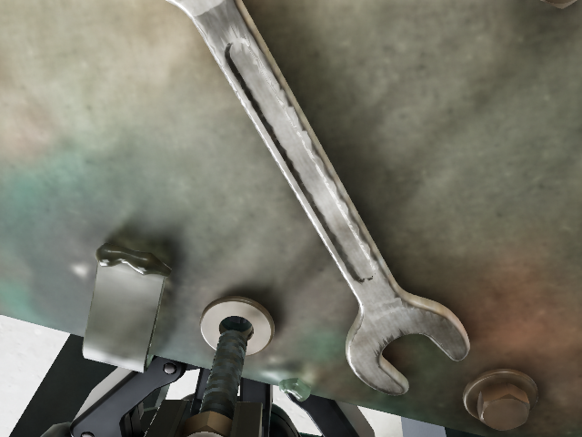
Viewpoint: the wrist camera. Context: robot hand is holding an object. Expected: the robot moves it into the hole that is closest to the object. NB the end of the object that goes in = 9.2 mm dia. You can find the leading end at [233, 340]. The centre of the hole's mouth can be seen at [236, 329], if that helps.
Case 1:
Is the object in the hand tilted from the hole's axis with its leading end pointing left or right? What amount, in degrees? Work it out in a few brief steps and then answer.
Leading end at [233, 340]
30 mm back along its center line: [218, 406]
If it were straight, that would be at [216, 414]
The difference has a component of 0.2 px right
At about 3.72 px/mm, that's 0.2 / 3.72 = 0.1 mm
Its rear end leans asin(0.1 / 30) = 0° that way
=> 0°
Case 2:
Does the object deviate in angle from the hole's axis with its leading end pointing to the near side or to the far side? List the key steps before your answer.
Leading end at [233, 340]
30 mm back along its center line: [218, 406]
If it were straight, that would be at [216, 414]
The difference has a component of 7.2 px to the near side
At about 2.63 px/mm, that's 7.2 / 2.63 = 2.7 mm
Its rear end leans asin(2.7 / 30) = 5° that way, so its leading end points to the far side
=> Far side
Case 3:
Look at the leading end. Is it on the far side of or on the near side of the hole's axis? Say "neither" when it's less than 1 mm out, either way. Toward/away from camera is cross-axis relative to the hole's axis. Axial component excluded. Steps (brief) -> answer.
Leading end at [233, 340], hole at [236, 329]
Gap along the axis ≈ 3.3 mm
Pushed straight in, it lands at [234, 333]
Its miss has a component of 4.4 px to the far side
Scale that way ≈ 2.43 px/mm
Offset = 4.4 / 2.43 = 1.8 mm
=> Far side
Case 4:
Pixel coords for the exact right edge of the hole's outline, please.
[253, 333]
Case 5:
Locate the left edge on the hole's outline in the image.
[219, 325]
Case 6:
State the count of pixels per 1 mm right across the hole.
3.2
